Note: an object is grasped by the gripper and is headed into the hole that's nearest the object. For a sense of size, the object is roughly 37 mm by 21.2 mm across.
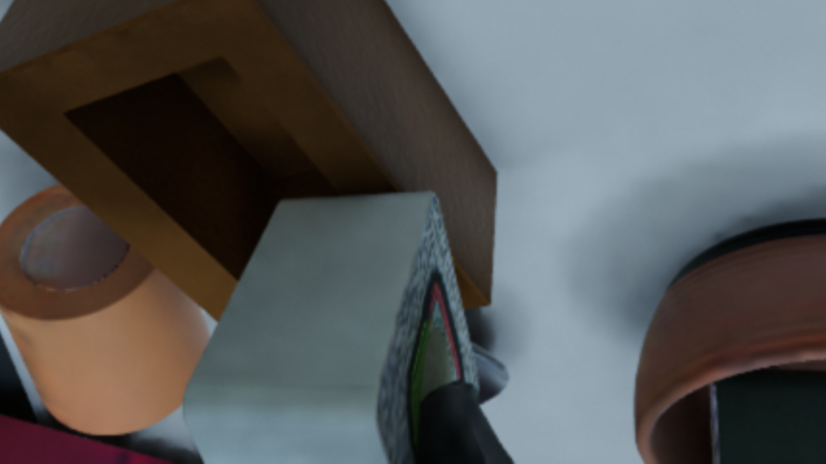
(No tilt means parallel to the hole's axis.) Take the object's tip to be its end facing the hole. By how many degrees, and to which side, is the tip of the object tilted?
7° to the right
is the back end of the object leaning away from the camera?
no
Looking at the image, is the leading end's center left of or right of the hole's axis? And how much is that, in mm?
24 mm right
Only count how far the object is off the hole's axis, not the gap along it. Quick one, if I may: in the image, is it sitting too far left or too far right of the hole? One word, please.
right
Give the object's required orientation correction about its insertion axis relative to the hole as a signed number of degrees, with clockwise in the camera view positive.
-14°
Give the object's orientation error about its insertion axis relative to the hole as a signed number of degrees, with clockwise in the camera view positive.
14°
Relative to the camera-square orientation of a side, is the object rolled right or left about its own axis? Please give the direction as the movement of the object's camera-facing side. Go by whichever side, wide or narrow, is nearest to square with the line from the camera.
left
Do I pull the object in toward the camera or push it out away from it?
Pull it in toward the camera, 9 mm.
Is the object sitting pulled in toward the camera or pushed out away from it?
Pushed out away from the camera, 9 mm.
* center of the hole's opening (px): (234, 188)
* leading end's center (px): (386, 291)
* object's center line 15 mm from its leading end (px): (362, 371)
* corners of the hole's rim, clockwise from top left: (61, 113), (222, 55), (392, 256), (244, 287)
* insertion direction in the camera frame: [0.15, -0.72, 0.68]
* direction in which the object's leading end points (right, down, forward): [0.24, -0.52, 0.82]
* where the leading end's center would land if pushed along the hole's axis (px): (391, 258)
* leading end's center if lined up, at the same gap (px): (224, 221)
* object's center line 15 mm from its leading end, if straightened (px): (372, 389)
